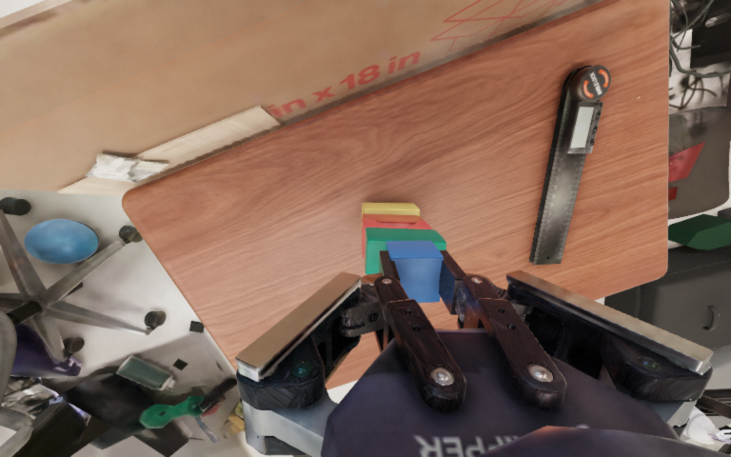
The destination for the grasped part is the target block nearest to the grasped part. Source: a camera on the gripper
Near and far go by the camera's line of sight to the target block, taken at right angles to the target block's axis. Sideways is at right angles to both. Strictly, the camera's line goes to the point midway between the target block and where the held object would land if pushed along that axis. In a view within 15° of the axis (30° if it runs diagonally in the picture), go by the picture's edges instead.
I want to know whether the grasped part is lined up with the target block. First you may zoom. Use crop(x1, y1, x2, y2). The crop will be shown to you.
crop(310, 170, 490, 350)
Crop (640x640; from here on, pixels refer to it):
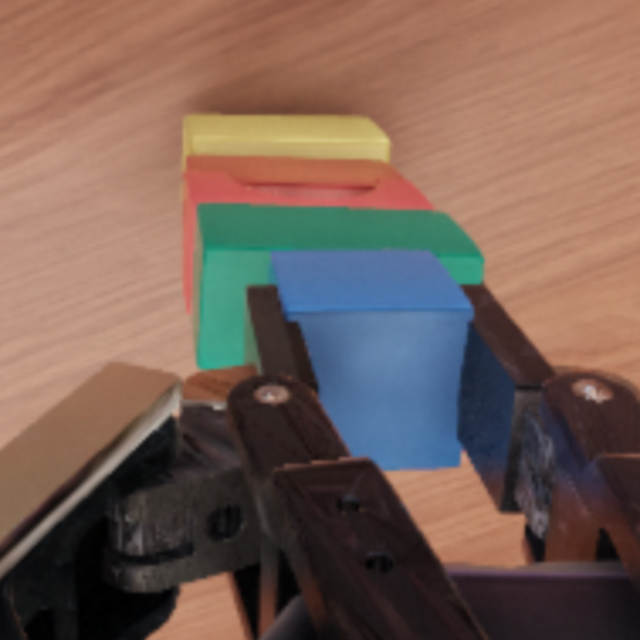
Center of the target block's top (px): [340, 313]
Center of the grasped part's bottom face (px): [346, 320]
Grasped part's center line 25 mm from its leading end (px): [373, 382]
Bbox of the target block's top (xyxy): [195, 245, 488, 377]
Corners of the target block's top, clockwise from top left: [202, 245], [488, 253], [469, 377], [195, 373]
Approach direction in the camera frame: [-0.06, -0.32, 0.95]
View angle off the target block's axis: 27°
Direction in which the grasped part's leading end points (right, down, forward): [-0.03, -0.29, 0.96]
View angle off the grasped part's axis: 26°
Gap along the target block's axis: 19 mm
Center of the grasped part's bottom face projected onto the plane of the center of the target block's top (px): [327, 281]
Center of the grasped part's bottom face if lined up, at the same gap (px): [360, 355]

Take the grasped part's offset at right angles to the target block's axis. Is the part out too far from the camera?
No

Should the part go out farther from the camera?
Yes

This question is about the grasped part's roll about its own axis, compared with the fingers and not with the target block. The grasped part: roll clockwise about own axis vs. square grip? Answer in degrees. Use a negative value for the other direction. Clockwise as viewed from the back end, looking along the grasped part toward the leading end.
0

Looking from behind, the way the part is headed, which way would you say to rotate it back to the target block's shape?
Clockwise.

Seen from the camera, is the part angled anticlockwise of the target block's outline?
Yes
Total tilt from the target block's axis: 2°
